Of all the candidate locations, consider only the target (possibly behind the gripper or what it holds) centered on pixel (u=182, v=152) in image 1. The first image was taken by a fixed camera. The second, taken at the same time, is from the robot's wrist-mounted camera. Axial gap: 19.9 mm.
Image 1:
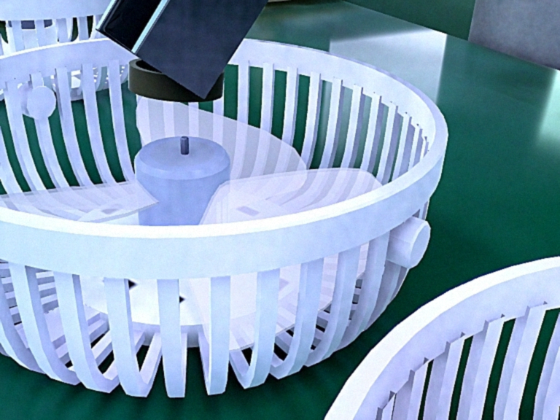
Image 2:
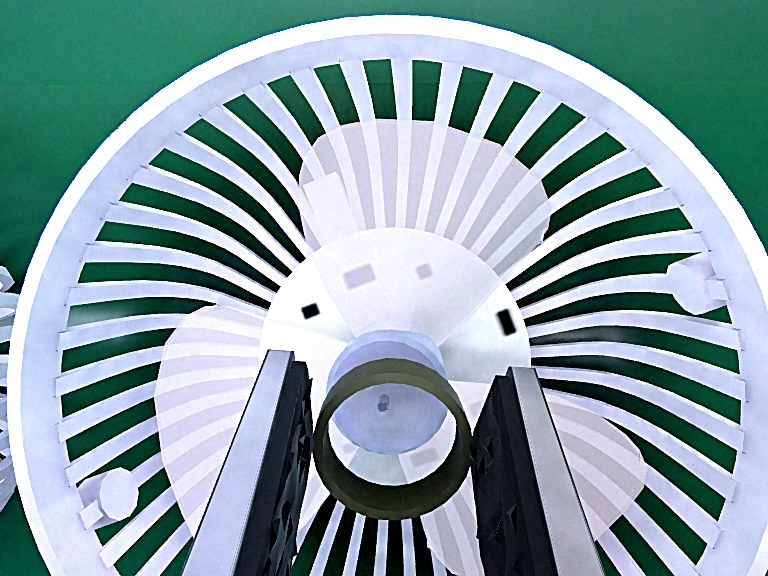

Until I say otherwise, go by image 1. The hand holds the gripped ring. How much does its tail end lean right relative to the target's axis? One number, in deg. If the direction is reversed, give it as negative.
+5
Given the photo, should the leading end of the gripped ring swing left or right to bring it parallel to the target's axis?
right
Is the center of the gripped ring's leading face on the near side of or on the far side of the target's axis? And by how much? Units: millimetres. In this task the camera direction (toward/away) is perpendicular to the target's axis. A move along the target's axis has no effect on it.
2 mm to the far side
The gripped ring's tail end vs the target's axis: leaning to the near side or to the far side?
far side
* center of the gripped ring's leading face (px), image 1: x=176, y=90
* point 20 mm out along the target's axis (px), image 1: x=180, y=92
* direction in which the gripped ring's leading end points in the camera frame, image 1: [-0.11, 0.92, 0.38]
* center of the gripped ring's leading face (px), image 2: x=392, y=428
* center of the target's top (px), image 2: x=386, y=396
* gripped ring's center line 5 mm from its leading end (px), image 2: x=392, y=441
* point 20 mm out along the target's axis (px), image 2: x=380, y=429
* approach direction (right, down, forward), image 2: [0.07, -0.07, 1.00]
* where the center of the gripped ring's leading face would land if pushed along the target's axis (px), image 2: x=396, y=395
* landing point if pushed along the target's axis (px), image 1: x=178, y=150
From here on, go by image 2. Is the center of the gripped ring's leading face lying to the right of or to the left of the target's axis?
right
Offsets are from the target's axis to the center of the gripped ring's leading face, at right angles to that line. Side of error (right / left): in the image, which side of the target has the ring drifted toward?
Right
